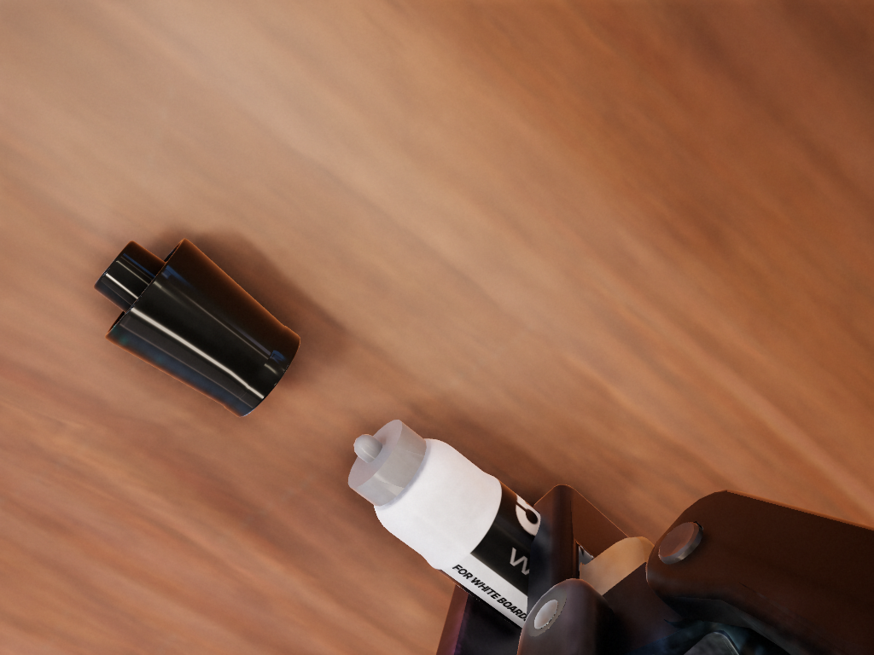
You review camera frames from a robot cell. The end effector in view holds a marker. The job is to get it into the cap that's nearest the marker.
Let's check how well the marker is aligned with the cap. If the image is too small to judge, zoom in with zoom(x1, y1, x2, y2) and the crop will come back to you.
zoom(90, 185, 560, 655)
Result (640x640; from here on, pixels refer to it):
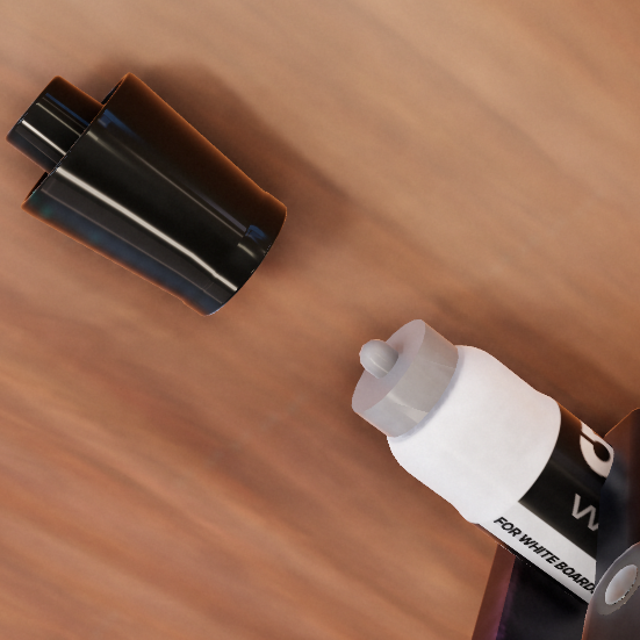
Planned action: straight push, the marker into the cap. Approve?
Not yet. Tilt the marker's rear end 3 degrees away from the camera, pivoting on its leading end. Shift the marker 6.6 mm away from the camera. Then slide it straight in.
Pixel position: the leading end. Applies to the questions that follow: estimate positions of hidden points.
(363, 346)
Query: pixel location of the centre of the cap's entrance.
(244, 260)
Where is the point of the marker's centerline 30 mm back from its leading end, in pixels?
(551, 489)
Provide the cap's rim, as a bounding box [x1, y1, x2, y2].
[205, 211, 284, 311]
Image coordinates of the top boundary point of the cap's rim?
(282, 210)
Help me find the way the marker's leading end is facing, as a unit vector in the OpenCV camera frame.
[-0.73, -0.62, -0.28]
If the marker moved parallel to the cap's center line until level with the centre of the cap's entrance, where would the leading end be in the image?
(255, 268)
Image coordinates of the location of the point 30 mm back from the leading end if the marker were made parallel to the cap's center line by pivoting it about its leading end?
(549, 480)
